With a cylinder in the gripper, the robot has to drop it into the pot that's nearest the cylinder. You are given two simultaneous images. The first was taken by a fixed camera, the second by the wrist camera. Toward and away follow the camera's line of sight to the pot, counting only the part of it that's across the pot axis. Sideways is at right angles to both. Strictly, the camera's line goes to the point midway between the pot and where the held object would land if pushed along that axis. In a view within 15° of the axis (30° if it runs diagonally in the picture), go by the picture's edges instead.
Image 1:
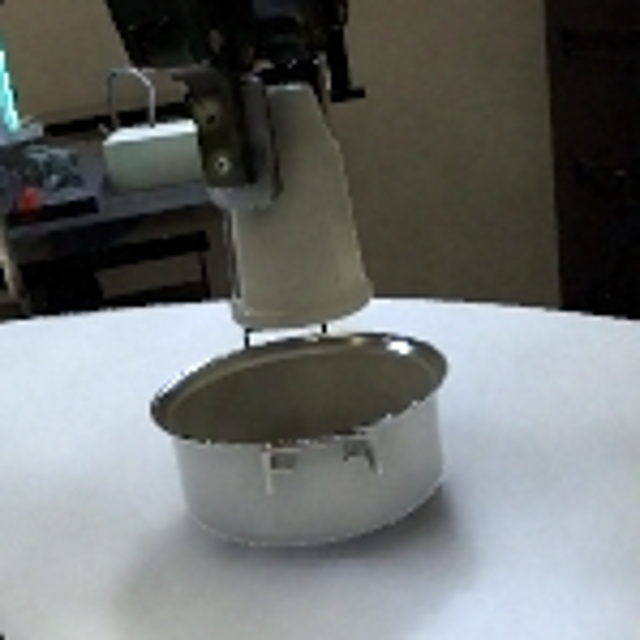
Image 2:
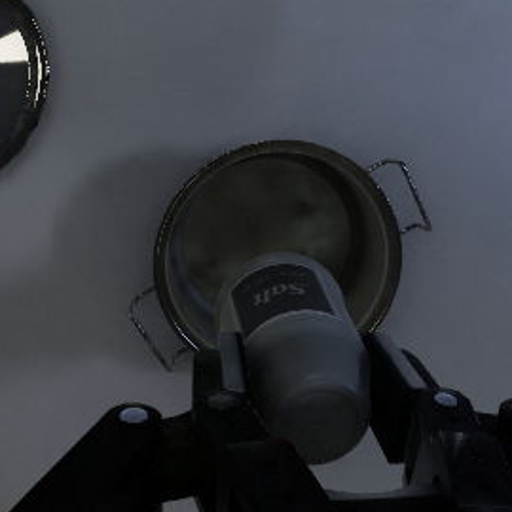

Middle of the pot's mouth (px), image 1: [298, 381]
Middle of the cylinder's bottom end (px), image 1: [302, 308]
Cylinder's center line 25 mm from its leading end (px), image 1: [290, 233]
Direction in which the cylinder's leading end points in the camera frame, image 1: [0.16, 0.97, 0.21]
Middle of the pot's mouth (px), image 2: [281, 267]
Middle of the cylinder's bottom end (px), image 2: [279, 313]
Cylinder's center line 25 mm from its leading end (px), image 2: [290, 344]
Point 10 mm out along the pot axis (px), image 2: [285, 276]
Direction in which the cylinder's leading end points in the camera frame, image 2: [0.00, -0.39, 0.92]
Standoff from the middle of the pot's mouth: 2.73 cm
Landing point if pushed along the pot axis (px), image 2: [269, 287]
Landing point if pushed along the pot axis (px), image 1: [315, 387]
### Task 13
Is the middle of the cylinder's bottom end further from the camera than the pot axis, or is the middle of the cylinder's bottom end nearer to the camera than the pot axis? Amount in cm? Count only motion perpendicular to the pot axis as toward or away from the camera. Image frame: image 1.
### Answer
0.78 cm nearer
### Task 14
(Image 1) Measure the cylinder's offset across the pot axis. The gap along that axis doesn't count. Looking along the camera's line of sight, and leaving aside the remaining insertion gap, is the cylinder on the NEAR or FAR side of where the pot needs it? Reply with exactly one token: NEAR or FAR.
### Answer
NEAR
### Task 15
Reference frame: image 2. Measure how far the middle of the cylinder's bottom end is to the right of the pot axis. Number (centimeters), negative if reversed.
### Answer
-0.76
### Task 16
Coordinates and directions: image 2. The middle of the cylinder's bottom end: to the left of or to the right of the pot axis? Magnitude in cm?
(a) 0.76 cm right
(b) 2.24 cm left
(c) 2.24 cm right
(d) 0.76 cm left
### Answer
d
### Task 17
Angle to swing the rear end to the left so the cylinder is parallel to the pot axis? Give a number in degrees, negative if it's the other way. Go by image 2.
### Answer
0
